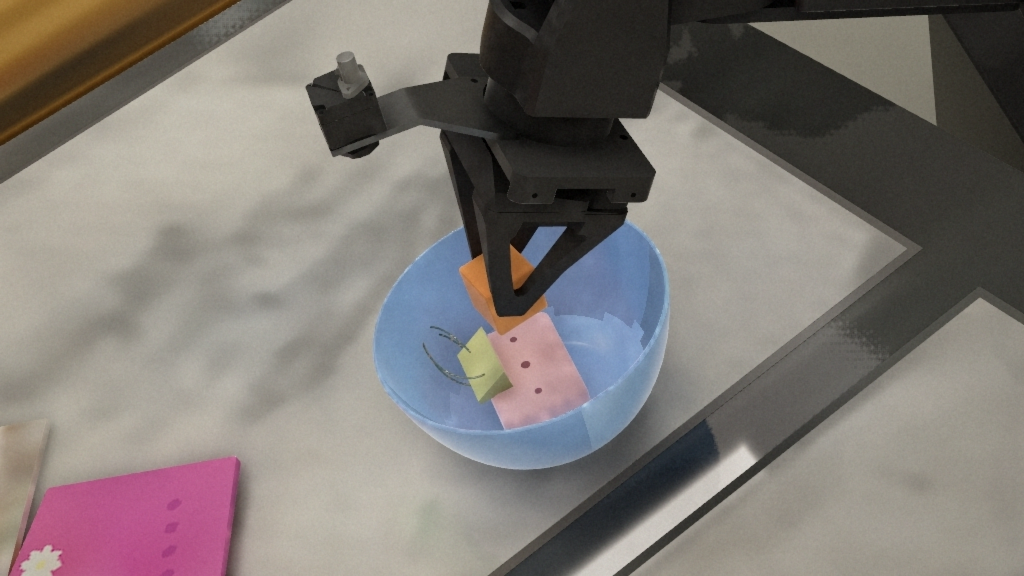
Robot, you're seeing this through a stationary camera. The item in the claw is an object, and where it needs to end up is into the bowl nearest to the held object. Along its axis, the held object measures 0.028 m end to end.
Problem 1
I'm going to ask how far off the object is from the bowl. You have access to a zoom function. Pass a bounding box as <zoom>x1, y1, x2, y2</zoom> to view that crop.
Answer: <zoom>250, 50, 740, 540</zoom>
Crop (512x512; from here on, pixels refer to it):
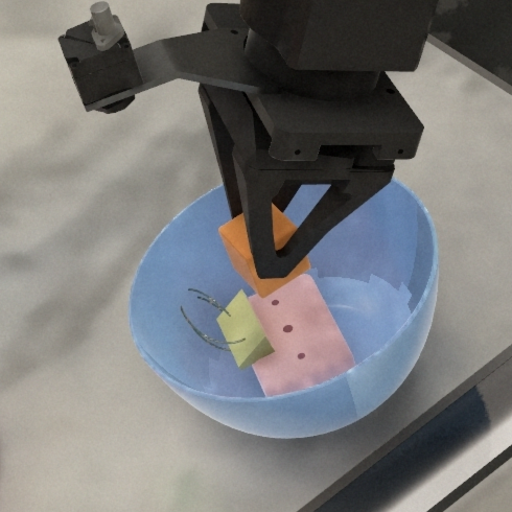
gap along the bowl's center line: 2.1 mm

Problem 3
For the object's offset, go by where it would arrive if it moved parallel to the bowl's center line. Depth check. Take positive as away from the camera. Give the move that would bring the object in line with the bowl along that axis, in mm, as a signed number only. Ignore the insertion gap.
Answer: -1.2

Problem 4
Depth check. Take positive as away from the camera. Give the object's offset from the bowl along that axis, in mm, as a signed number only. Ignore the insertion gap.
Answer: +1.2
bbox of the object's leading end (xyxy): [233, 237, 312, 300]
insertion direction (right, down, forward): [0.27, 0.67, 0.69]
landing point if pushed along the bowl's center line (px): (273, 271)
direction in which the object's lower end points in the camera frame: [0.25, 0.67, 0.69]
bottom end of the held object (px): (272, 268)

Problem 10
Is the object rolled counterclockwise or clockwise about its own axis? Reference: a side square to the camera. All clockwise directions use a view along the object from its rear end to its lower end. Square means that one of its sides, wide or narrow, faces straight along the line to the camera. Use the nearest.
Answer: counterclockwise
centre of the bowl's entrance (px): (279, 271)
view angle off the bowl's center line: 45°

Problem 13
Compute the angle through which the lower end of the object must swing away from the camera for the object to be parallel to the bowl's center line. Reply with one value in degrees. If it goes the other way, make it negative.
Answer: 0
